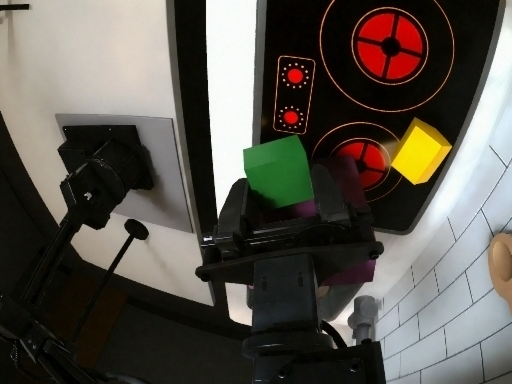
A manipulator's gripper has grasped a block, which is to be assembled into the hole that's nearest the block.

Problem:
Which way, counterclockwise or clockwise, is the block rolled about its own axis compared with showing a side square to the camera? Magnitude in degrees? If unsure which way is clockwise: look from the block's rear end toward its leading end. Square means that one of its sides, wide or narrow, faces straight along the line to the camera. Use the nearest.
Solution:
clockwise, 1 deg

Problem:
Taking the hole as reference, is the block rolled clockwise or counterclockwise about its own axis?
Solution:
counterclockwise

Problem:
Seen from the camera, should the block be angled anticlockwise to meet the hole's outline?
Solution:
No

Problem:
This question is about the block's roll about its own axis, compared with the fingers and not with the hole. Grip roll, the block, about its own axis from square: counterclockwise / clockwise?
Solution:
counterclockwise

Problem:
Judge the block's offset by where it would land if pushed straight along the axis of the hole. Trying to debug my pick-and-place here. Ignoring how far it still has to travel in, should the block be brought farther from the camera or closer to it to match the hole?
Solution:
Closer

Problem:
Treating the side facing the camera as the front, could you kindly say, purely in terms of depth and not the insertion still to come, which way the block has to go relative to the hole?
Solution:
Toward the front
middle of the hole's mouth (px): (288, 223)
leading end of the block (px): (284, 193)
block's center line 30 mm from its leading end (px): (274, 159)
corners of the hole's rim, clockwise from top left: (261, 211), (318, 205), (320, 237), (255, 242)
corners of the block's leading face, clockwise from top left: (257, 189), (306, 176), (314, 198), (260, 212)
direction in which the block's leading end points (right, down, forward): [0.28, 0.75, 0.60]
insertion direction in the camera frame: [0.26, 0.76, 0.60]
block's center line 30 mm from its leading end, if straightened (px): (275, 158)
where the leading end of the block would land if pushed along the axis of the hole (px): (287, 204)
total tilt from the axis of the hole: 1 deg
